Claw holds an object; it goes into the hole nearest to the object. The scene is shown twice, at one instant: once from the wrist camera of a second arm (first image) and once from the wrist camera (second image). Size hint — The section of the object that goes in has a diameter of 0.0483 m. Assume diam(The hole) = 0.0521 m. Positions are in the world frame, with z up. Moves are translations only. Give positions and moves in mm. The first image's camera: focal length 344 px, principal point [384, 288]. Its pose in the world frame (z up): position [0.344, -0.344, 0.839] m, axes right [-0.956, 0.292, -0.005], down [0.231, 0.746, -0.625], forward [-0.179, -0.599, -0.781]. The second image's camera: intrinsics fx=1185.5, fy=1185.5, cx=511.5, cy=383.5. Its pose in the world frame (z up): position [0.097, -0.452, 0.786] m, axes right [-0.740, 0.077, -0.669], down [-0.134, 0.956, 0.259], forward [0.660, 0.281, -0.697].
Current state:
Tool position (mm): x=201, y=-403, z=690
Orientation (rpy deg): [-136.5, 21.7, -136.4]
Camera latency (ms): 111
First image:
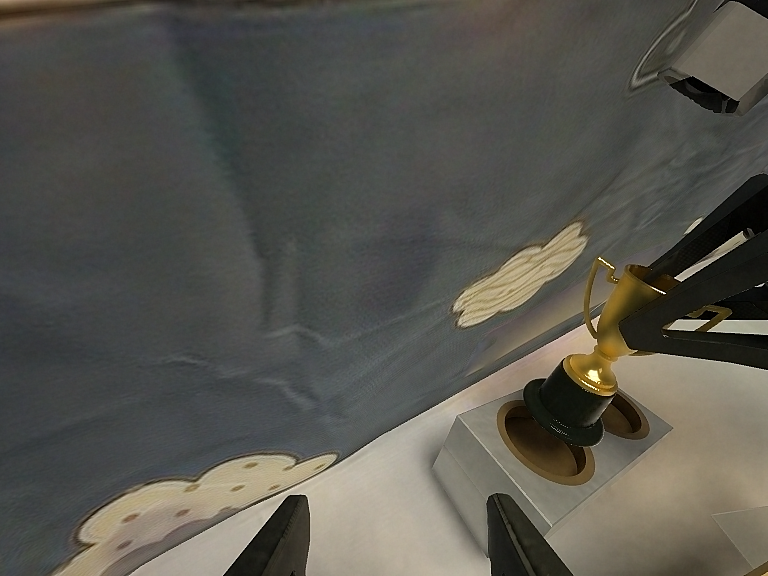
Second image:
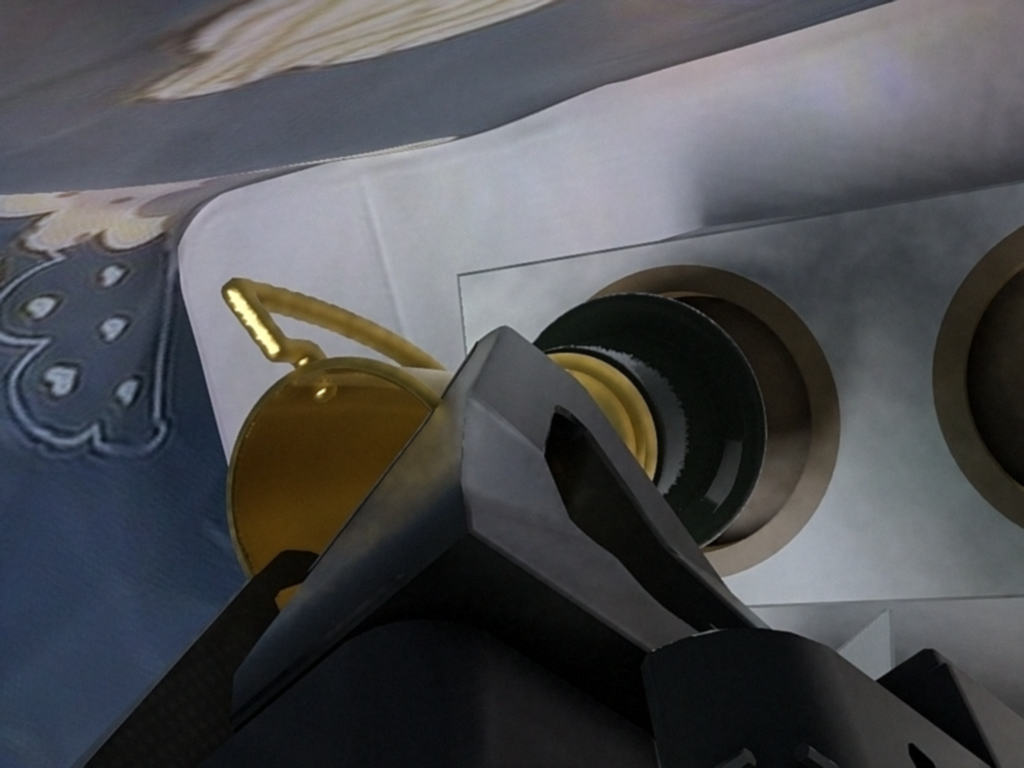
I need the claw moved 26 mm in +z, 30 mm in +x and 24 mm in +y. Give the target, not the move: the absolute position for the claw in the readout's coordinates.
x=231, y=-379, z=716

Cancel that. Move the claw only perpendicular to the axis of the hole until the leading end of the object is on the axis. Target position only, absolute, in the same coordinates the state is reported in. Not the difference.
x=200, y=-403, z=690
